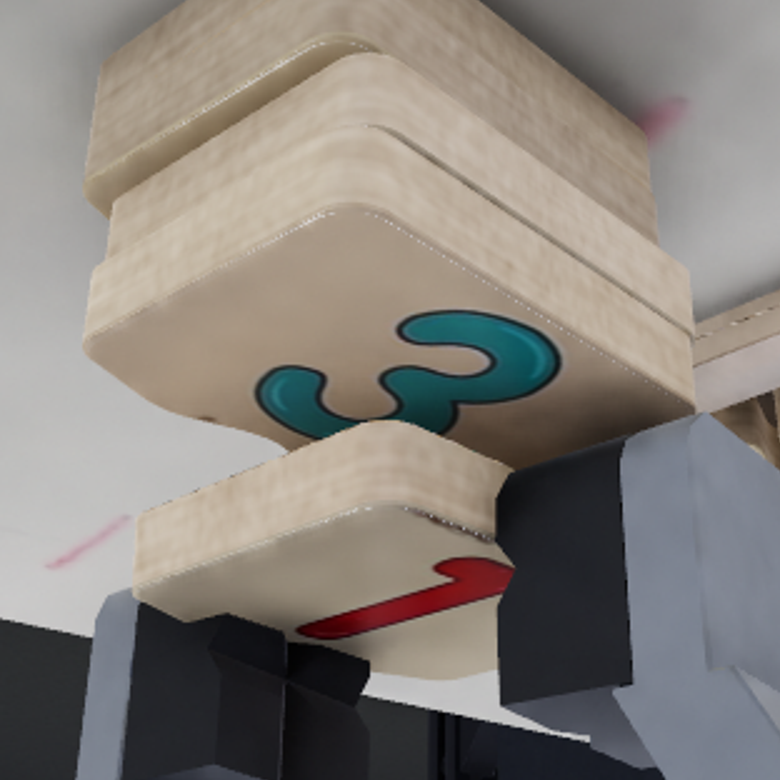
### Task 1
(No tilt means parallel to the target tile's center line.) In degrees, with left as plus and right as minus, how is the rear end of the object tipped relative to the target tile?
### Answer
-3°

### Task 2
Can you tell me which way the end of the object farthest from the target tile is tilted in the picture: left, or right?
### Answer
Right

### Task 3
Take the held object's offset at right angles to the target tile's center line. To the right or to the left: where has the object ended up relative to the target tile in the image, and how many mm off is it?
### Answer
To the right, 1 mm

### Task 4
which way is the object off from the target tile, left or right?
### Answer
right

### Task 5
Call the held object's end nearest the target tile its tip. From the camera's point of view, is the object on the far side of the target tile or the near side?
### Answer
The far side

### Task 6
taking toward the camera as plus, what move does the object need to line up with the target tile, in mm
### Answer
+17 mm

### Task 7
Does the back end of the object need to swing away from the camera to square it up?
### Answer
No

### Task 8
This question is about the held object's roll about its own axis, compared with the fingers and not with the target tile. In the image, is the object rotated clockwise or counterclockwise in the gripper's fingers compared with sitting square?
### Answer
counterclockwise

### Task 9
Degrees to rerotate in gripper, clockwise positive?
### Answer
+5°
